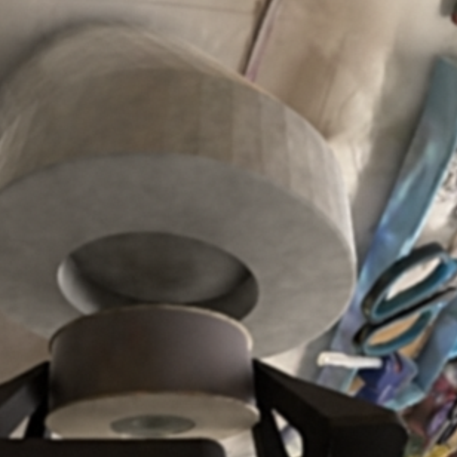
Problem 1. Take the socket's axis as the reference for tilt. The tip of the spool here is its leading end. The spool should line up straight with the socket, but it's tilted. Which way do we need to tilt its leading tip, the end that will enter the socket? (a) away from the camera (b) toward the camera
a
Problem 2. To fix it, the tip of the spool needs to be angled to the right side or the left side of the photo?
It needs to be angled to the right side.
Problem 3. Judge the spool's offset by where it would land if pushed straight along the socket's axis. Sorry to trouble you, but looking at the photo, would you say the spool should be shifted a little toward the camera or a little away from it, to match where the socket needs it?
toward
